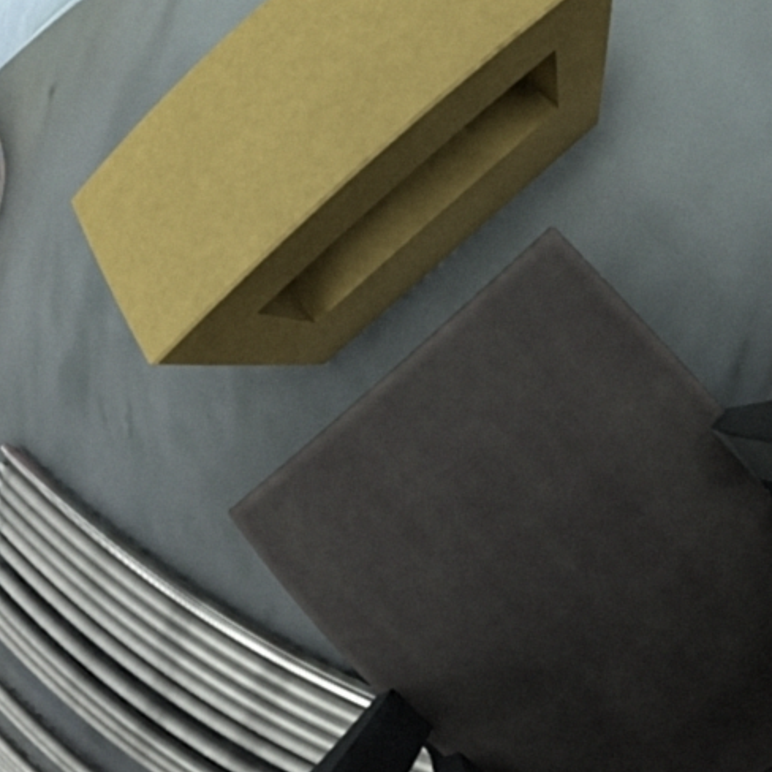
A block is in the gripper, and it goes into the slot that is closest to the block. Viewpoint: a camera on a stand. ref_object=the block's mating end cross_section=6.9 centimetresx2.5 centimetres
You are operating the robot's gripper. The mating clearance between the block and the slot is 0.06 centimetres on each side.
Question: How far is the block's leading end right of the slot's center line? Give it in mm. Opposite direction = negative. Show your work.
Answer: Leading end at [398, 381], slot at [421, 199]
Gap along the axis ≈ 24.8 mm
Pushed straight in, it lands at [312, 270]
Its miss has a component of 130.4 px left
Scale that way ≈ 5.47 px/mm
Offset = 130.4 / 5.47 = 23.8 mm
=> -23.8
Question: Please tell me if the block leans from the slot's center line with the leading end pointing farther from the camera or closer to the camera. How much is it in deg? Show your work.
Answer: Leading end at [398, 381]
50 mm back along its center line: [596, 601]
If it were straight, that would be at [592, 603]
The difference has a component of 1.3 px closer to the camera
At about 2.13 px/mm, that's 1.3 / 2.13 = 0.6 mm
Its back end leans asin(0.6 / 50) = 1° that way, so its leading end points farther from the camera
=> 1 deg farther
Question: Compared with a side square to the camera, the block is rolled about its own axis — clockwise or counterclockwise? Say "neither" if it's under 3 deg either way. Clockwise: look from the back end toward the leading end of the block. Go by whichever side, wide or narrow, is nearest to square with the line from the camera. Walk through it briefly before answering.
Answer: Across its leading end, its midline runs from [261, 498] to [553, 241]
Square to the camera, that would run from [241, 504] to [550, 254]
So it's rolled about 14° counterclockwise
=> Counterclockwise
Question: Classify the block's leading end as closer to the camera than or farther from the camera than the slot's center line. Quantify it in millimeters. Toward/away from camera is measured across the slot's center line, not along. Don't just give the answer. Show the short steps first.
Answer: Leading end at [398, 381], slot at [421, 199]
Gap along the axis ≈ 24.8 mm
Pushed straight in, it lands at [312, 270]
Its miss has a component of 14.3 px closer to the camera
Scale that way ≈ 2.02 px/mm
Offset = 14.3 / 2.02 = 7.1 mm
=> 7.1 mm closer
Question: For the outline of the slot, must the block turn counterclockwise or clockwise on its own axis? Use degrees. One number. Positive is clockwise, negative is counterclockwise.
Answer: 0
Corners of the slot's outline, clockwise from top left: [256, 313], [555, 49], [558, 109], [316, 322]
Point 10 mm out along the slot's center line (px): [455, 237]
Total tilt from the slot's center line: 1 deg
